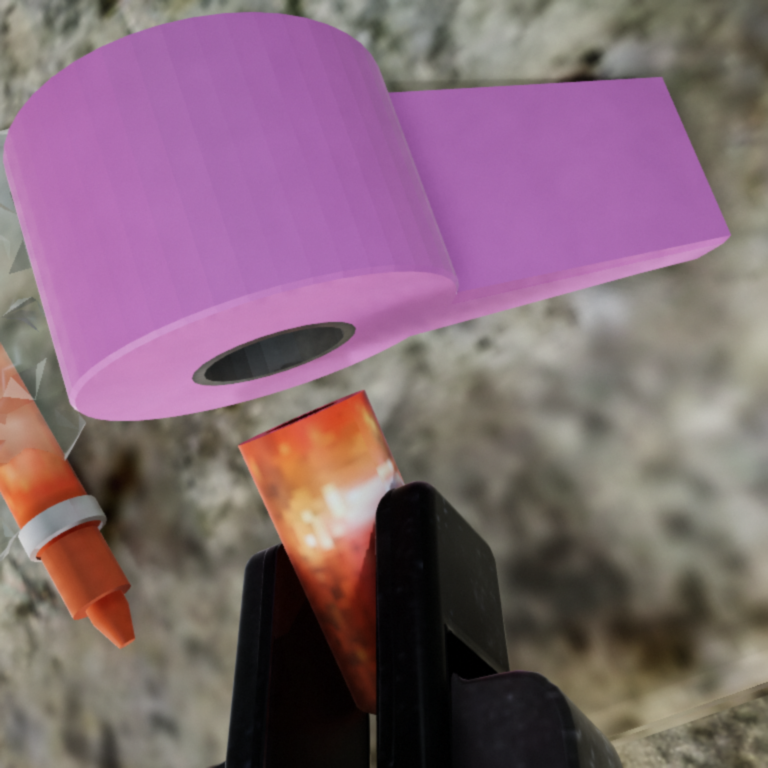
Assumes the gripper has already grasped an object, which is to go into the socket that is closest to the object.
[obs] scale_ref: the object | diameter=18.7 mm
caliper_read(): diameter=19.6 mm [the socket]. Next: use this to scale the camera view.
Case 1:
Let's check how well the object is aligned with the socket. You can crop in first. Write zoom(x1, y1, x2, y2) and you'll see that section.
zoom(140, 330, 510, 700)
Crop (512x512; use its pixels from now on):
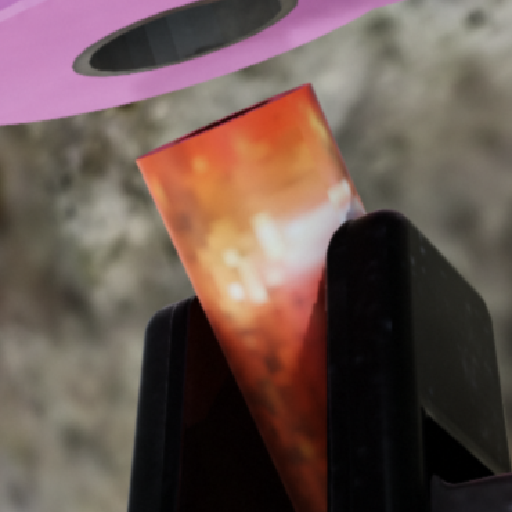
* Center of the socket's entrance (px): (187, 35)
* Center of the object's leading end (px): (223, 120)
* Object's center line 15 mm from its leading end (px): (284, 258)
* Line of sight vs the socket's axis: 77 deg
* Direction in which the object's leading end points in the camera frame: [-0.40, -0.92, -0.04]
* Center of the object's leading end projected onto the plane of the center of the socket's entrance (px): (196, 36)
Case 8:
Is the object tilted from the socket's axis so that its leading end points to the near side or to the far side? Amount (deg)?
10 deg to the near side
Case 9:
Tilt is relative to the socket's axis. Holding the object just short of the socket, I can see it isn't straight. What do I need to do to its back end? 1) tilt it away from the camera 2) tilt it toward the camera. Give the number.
2
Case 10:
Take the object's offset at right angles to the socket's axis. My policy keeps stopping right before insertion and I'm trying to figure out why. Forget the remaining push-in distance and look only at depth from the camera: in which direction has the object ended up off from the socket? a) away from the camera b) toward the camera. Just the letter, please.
a
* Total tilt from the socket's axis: 12 deg
